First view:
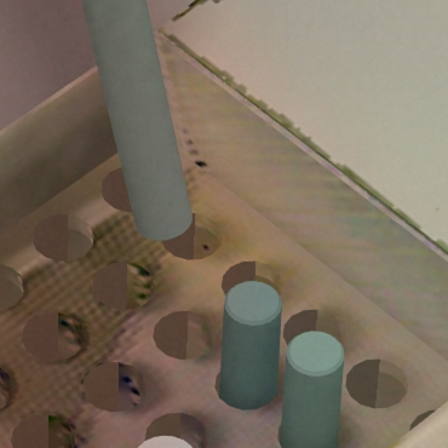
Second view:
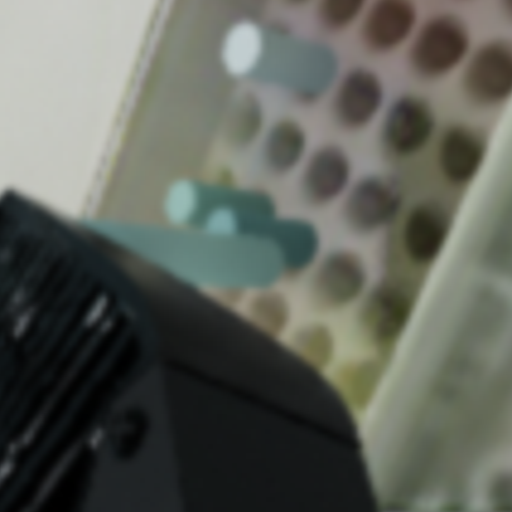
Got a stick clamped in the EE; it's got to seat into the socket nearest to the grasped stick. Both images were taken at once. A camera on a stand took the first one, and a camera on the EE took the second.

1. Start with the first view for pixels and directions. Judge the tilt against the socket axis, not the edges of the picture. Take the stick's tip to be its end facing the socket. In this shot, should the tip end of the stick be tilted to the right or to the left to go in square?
It should be tilted to the left.

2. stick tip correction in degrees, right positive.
-11

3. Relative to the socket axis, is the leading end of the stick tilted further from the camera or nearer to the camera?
Nearer

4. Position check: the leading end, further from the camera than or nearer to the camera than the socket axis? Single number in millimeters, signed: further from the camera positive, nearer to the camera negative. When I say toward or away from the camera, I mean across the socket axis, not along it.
+1.6

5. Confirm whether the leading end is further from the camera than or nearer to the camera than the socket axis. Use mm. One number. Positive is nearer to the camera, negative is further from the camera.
-1.6

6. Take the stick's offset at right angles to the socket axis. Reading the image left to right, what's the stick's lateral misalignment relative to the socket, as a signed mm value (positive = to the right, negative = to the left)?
-3.2 mm

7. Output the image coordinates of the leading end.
[164, 223]

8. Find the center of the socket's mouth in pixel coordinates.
[184, 335]

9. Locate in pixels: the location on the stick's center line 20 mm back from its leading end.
[139, 112]

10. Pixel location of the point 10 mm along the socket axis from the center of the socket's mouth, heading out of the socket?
[186, 290]

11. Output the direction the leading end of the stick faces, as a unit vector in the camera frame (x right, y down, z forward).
[0.12, 0.73, 0.67]

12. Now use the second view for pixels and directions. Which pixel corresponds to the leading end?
[264, 263]

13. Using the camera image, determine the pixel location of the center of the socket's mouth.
[345, 275]

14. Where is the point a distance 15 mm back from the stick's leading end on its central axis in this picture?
[208, 259]

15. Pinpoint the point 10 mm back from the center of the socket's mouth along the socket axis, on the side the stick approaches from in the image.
[303, 269]

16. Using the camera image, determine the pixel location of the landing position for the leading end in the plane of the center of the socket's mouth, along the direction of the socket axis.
[361, 278]

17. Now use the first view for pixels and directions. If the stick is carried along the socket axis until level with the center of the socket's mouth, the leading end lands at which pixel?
[161, 325]
